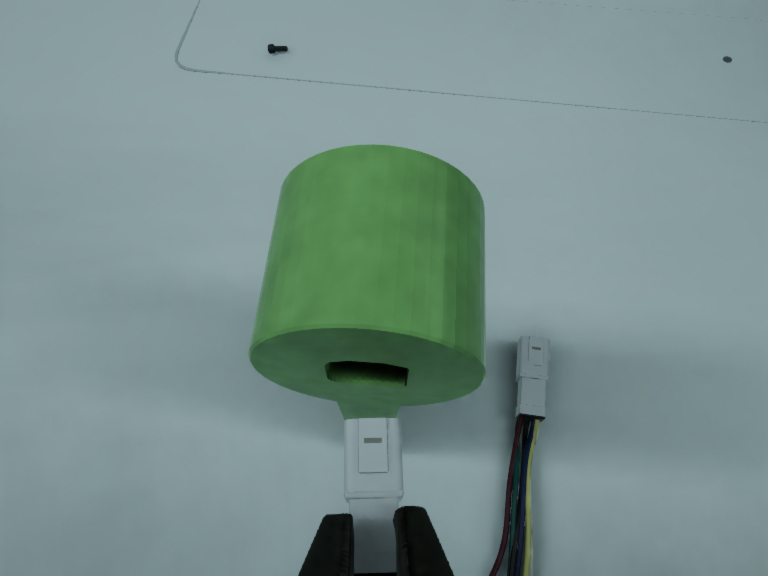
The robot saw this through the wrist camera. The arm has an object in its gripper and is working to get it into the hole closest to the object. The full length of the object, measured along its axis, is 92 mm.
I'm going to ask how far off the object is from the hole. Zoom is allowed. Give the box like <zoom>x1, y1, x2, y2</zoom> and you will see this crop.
<zoom>260, 300, 520, 560</zoom>
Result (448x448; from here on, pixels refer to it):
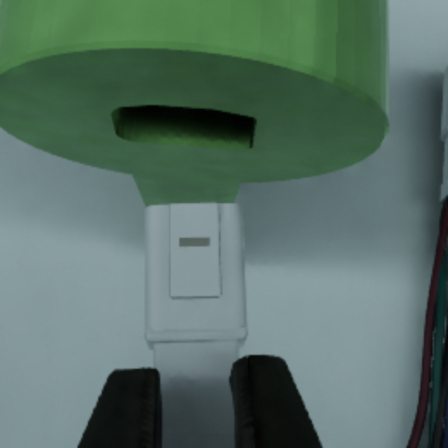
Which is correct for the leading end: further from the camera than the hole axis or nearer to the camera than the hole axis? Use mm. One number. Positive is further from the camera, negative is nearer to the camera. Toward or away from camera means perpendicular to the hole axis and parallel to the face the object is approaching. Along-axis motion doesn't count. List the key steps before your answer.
Leading end at [194, 209], hole at [183, 127]
Gap along the axis ≈ 8.5 mm
Pushed straight in, it lands at [200, 136]
Its miss has a component of 7.6 px further from the camera
Scale that way ≈ 2.73 px/mm
Offset = 7.6 / 2.73 = 2.8 mm
Answer: 2.8
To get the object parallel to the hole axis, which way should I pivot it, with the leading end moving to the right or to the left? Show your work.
Leading end at [194, 209]
20 mm back along its center line: [189, 402]
If it were straight, that would be at [178, 402]
The difference has a component of 11.6 px to the right
At about 9.68 px/mm, that's 11.6 / 9.68 = 1.2 mm
Its back end leans asin(1.2 / 20) = 3° that way, so its leading end points to the left
Answer: Right
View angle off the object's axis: 77°
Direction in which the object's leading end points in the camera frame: [0.02, -0.89, 0.45]
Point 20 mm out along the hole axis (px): [166, 310]
